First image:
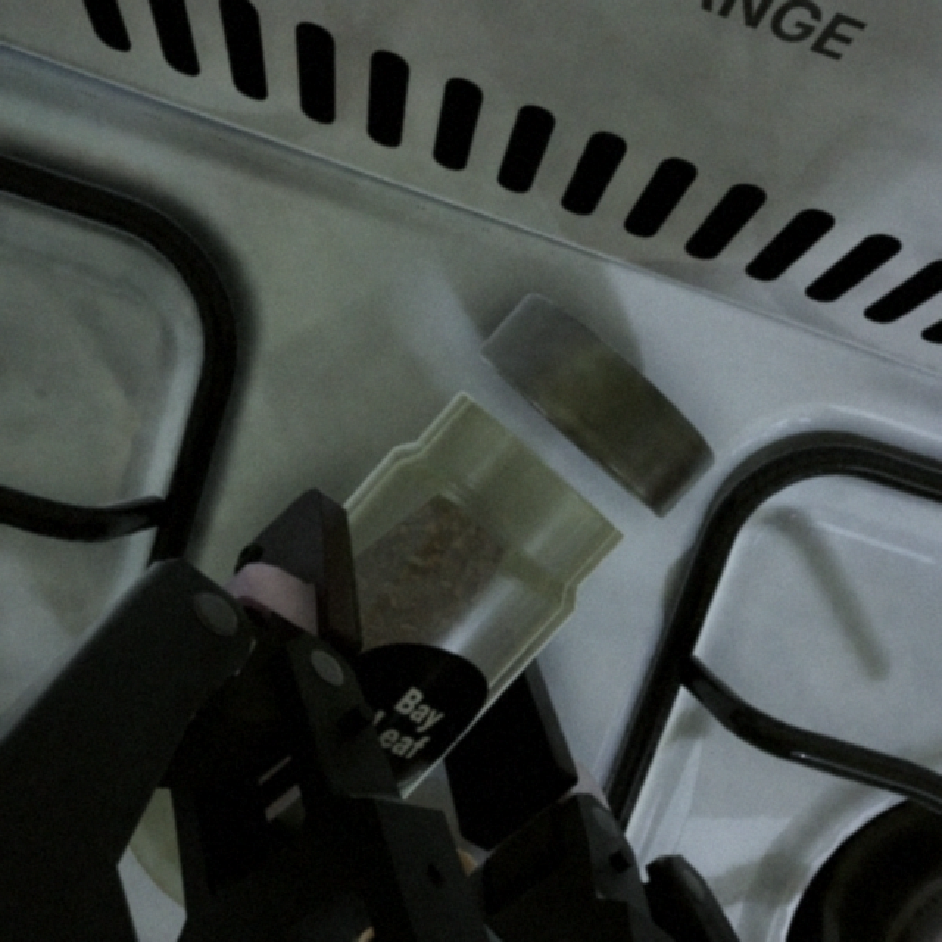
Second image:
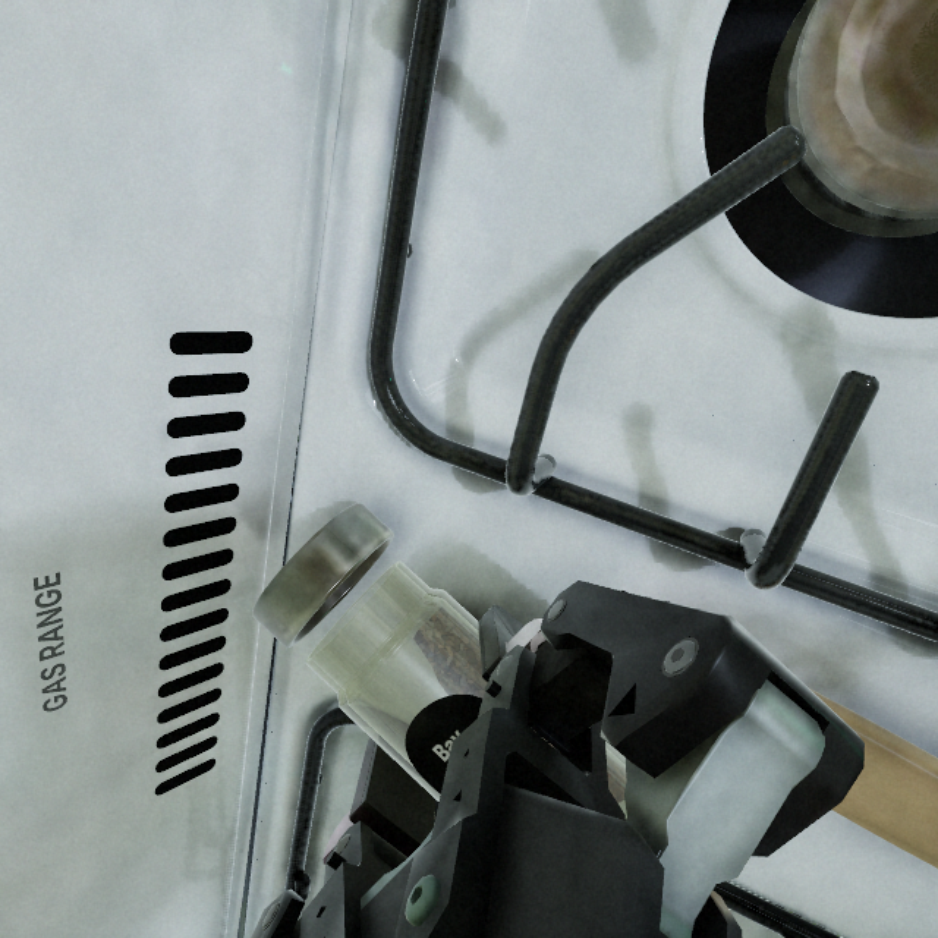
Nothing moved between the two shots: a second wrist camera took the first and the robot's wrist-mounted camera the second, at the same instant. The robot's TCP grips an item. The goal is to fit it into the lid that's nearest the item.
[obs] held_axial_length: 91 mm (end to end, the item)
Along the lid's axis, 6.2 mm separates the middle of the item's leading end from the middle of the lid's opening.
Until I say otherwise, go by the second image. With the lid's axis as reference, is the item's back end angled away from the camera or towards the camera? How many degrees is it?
Towards, 1°
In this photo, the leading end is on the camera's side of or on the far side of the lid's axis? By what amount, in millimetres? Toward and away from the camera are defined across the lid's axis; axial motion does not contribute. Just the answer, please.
Camera's side, 1.6 mm
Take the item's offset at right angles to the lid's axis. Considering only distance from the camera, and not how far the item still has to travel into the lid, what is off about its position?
It is too close to the camera
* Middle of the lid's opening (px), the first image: [567, 435]
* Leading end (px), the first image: [543, 462]
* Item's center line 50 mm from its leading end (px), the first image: [357, 672]
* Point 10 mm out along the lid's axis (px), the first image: [529, 477]
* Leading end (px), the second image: [353, 610]
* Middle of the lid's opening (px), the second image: [343, 590]
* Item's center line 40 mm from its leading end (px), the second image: [459, 707]
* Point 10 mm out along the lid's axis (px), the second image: [369, 613]
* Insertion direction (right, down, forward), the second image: [-0.75, -0.66, 0.07]
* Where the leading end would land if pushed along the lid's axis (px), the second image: [338, 595]
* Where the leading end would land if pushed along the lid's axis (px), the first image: [568, 436]
